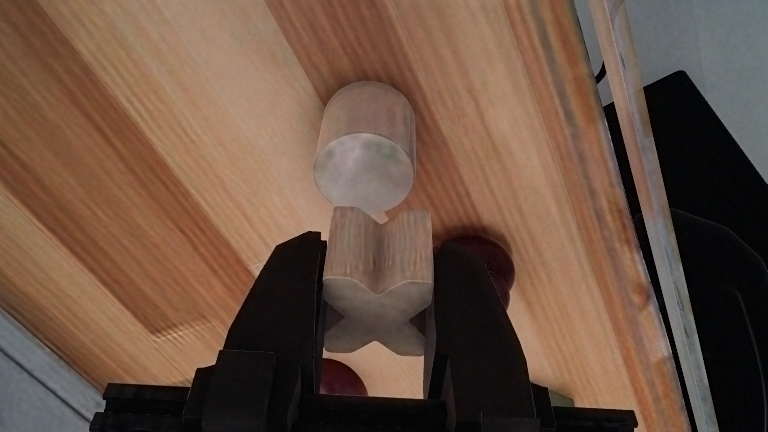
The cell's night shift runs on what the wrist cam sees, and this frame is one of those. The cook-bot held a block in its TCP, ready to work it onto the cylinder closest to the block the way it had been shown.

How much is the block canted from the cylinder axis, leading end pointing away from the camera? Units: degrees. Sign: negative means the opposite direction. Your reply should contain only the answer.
0
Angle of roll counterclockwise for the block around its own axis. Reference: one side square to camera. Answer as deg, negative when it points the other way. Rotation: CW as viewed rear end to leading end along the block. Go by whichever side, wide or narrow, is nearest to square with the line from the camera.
0
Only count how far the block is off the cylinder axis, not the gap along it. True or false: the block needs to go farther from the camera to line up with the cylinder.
False
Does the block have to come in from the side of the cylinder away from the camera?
Yes
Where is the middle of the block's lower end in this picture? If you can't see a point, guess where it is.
(379, 246)
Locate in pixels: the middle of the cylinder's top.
(364, 176)
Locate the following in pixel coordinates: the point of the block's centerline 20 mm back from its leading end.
(377, 305)
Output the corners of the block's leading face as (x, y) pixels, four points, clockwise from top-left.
(331, 204), (432, 209), (423, 283), (332, 279)
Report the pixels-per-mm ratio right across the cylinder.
3.6
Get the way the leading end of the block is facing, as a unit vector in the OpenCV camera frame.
[0.03, -0.63, 0.77]
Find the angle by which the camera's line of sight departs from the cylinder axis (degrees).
36°
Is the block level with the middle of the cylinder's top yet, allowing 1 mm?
No
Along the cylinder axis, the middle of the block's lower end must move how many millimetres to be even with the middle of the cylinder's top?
26.4 mm
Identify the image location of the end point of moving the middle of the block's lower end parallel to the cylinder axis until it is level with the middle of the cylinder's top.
(383, 184)
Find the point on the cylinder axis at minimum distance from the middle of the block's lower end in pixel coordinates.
(357, 237)
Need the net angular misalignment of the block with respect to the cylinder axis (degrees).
1°
